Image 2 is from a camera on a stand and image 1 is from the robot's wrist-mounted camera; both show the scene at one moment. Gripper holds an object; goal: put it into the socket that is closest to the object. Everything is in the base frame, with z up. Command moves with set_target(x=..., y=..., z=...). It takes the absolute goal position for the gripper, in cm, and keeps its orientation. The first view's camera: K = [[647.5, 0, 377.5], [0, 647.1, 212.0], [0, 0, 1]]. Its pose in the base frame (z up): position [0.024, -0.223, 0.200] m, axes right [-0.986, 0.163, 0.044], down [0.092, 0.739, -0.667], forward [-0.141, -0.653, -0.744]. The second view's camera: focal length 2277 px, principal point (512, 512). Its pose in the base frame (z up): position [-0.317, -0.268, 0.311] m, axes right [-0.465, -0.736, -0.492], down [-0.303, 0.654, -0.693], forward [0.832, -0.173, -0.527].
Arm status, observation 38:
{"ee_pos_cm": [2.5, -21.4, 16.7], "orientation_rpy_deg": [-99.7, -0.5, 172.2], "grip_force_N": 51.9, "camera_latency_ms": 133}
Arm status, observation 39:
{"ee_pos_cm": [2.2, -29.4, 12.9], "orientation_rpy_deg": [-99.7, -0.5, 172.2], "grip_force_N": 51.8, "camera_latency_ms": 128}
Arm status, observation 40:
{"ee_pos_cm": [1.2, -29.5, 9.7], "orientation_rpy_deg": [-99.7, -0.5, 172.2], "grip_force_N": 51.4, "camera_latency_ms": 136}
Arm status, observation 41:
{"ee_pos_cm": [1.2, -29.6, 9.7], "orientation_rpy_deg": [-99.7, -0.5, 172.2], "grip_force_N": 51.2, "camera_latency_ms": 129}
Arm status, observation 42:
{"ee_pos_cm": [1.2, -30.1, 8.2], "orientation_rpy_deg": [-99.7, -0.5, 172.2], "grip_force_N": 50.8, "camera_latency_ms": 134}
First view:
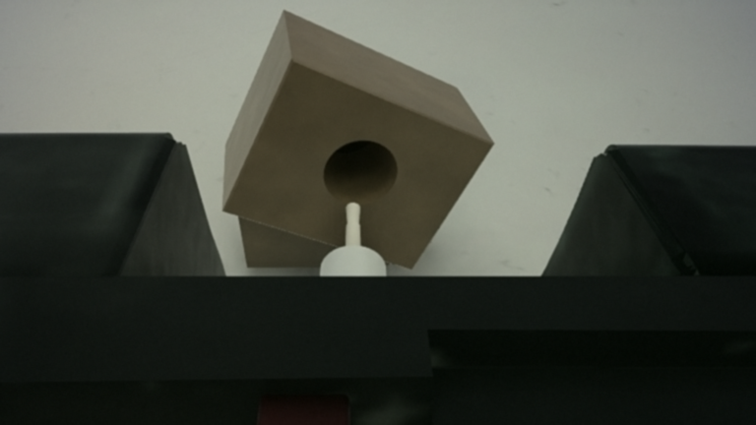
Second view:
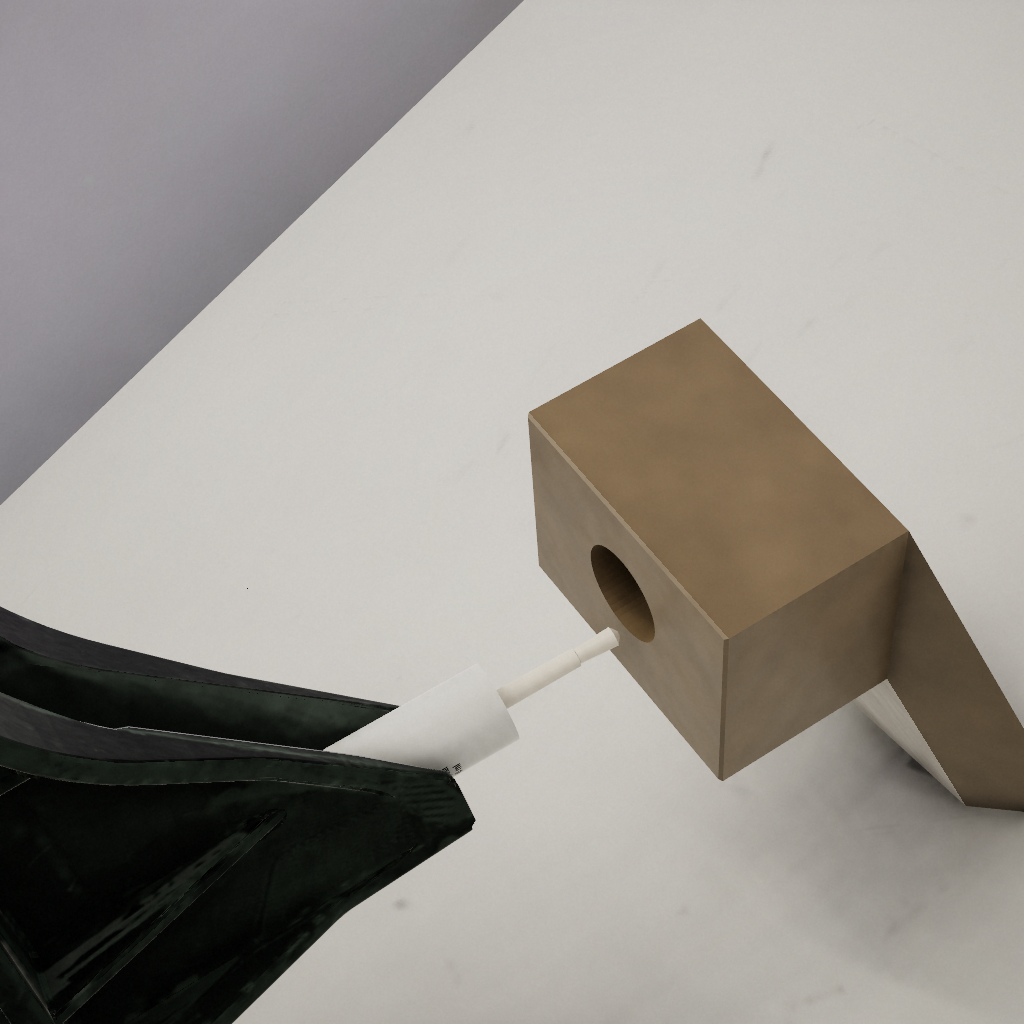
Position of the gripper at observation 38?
[2.5, -21.4, 16.7]

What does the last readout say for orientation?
[-99.7, -0.5, 172.2]
